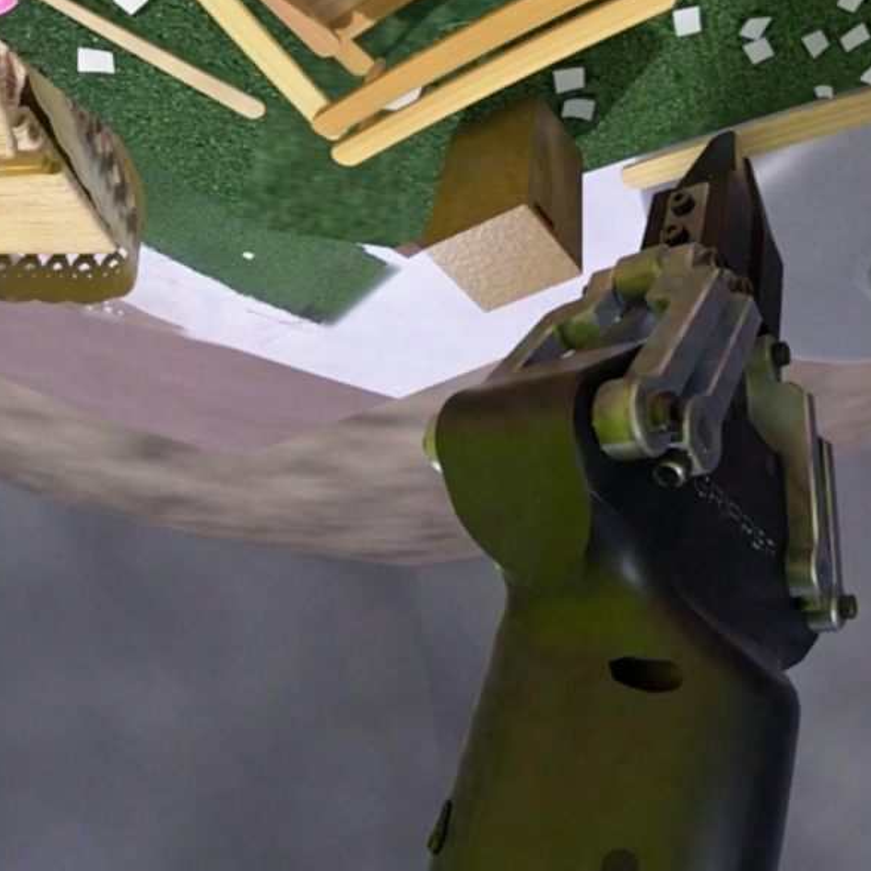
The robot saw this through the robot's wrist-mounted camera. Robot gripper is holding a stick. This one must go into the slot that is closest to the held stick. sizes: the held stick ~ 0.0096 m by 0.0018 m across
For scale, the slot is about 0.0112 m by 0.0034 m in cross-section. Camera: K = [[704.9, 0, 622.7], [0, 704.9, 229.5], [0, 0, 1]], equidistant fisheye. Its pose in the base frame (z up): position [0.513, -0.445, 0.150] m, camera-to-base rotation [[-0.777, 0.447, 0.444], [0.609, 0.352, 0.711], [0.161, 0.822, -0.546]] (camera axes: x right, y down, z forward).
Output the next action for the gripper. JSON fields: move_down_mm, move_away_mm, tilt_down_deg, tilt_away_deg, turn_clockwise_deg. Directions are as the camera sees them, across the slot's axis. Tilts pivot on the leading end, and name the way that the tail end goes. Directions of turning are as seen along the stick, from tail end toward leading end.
{"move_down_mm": 0.4, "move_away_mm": -1.9, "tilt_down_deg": -6, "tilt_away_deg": 11, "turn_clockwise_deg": 3}

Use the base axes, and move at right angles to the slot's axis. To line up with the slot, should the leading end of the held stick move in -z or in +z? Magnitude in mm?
1.5 mm +z

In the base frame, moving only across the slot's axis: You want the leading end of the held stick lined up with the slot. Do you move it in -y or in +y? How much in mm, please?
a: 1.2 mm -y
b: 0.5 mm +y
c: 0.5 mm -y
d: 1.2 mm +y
a

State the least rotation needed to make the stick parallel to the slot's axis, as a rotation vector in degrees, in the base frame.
[-2, -11, -5]

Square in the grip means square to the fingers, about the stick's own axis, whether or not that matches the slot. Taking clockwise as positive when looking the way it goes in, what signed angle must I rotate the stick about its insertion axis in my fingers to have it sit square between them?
9°

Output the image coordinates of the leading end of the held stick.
(623, 180)

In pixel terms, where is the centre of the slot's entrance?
(544, 216)

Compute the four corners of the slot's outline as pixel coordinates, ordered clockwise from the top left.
(534, 200), (554, 224), (553, 231), (534, 207)

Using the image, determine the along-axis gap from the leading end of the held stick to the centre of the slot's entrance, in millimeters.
26.6

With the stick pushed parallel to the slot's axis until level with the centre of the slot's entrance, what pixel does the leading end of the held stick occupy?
(546, 213)
